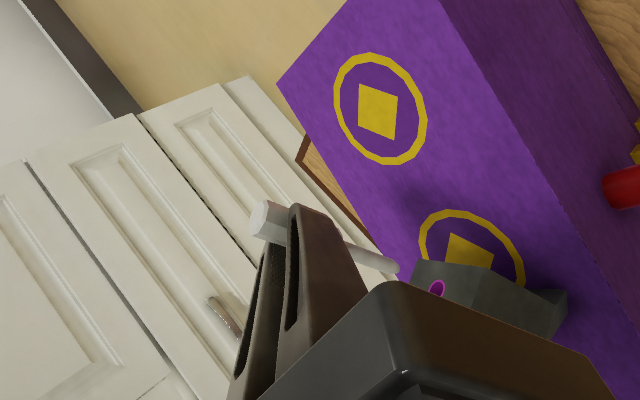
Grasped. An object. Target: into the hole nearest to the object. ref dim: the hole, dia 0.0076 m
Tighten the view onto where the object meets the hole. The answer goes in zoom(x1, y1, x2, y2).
zoom(300, 210, 460, 370)
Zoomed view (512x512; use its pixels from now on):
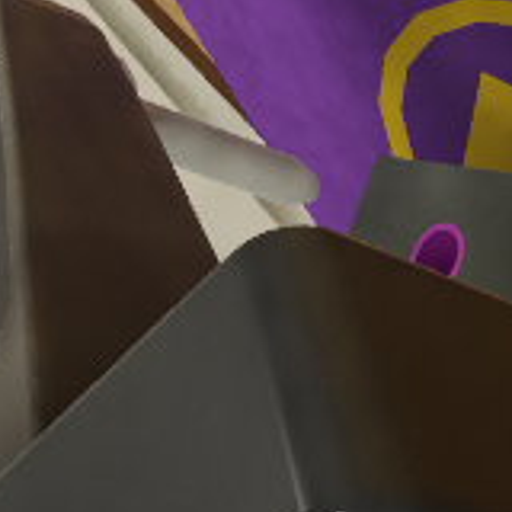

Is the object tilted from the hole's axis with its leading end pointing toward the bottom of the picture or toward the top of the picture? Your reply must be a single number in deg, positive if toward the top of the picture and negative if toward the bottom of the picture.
5

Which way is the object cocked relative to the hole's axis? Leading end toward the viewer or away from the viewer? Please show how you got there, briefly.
If it were straight, the object would be seen about 57° from end-on
It's seen about 50° from end-on
Its rear end leans 57 - 50 = 7° toward the viewer, so its leading end points away from the viewer
Answer: Away

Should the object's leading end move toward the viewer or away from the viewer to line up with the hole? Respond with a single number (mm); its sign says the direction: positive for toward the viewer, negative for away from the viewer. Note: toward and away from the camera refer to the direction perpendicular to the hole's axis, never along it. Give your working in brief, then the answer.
Leading end at [312, 190], hole at [436, 258]
Gap along the axis ≈ 18.3 mm
Pushed straight in, it lands at [423, 245]
Its miss has a component of 16.7 px away from the viewer
Scale that way ≈ 5.11 px/mm
Offset = 16.7 / 5.11 = 3.3 mm
Answer: 3.3
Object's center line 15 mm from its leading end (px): [219, 155]
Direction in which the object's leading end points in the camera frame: [0.82, 0.35, 0.46]
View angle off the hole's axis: 52°
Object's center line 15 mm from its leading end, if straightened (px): [216, 142]
